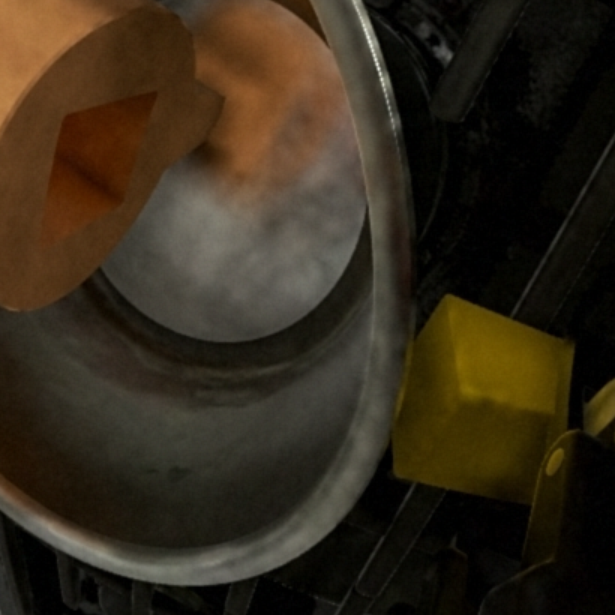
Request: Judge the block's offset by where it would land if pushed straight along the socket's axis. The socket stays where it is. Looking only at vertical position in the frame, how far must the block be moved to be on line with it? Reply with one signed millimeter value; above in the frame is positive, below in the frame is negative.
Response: +2 mm
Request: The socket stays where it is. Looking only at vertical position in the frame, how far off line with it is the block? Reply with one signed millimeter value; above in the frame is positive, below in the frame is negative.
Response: -2 mm
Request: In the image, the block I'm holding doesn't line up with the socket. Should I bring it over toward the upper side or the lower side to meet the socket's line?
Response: upper
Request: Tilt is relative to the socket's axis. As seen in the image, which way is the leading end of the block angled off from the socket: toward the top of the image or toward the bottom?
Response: bottom
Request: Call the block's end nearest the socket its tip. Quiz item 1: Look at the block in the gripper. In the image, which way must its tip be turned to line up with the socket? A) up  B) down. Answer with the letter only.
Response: A
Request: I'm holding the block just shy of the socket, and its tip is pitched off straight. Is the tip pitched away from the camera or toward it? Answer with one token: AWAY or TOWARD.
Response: TOWARD
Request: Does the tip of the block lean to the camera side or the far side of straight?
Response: It leans to the camera side, by 11°.
